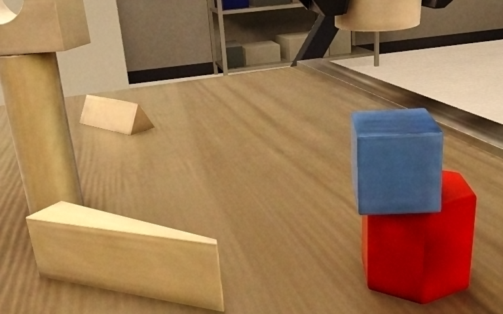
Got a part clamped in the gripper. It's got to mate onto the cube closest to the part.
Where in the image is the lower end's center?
[376, 24]
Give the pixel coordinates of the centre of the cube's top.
[393, 120]
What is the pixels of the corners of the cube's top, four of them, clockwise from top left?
[349, 110], [426, 107], [446, 131], [356, 135]
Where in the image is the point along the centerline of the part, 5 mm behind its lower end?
[376, 9]
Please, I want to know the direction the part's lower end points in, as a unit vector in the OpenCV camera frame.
[0.06, 0.92, 0.38]
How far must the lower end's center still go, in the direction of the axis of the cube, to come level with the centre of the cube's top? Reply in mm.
31.7 mm
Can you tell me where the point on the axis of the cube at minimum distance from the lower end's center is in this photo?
[395, 27]
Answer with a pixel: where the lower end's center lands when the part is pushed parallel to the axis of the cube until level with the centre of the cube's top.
[375, 111]
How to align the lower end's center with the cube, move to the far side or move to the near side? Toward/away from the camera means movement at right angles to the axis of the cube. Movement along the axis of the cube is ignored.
Near side
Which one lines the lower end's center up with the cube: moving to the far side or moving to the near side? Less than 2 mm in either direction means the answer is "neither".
Near side
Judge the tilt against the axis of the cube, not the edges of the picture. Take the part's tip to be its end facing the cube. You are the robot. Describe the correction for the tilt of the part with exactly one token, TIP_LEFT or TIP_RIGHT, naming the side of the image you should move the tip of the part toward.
TIP_RIGHT
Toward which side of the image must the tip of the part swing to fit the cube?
Right
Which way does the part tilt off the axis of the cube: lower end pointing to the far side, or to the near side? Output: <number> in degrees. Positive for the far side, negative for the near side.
2.3
